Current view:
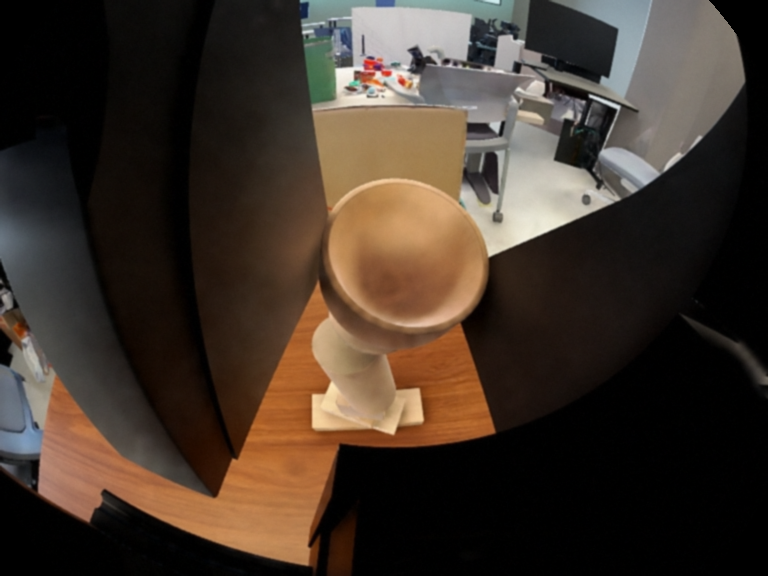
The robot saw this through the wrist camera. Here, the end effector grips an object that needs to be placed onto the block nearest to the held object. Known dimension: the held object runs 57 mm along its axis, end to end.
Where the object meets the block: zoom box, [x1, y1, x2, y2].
[190, 110, 530, 450]
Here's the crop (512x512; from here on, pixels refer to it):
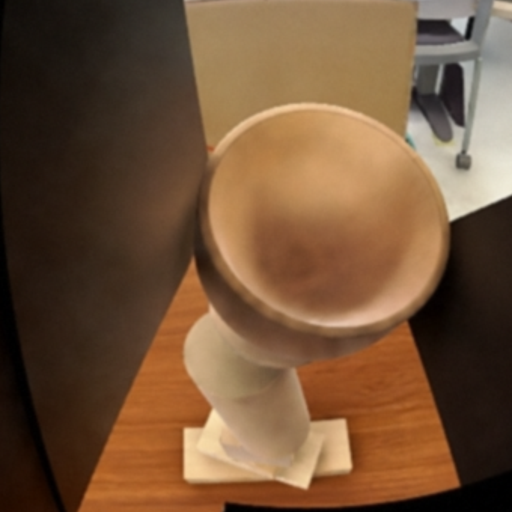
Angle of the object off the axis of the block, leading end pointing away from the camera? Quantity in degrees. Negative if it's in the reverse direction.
18
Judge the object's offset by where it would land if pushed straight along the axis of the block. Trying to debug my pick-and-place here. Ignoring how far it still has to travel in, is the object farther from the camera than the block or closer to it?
Farther
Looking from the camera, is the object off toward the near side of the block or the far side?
Far side
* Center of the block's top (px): x=235, y=348
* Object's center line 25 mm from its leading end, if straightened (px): x=278, y=242
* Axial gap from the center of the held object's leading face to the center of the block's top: 11.7 mm
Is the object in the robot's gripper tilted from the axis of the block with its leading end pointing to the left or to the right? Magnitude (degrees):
8 degrees left
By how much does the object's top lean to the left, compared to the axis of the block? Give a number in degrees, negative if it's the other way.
-8
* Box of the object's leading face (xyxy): [208, 232, 348, 369]
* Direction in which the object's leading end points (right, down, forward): [-0.19, 0.33, 0.92]
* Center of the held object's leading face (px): x=279, y=297
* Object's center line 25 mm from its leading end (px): x=296, y=269
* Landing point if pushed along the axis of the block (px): x=280, y=318
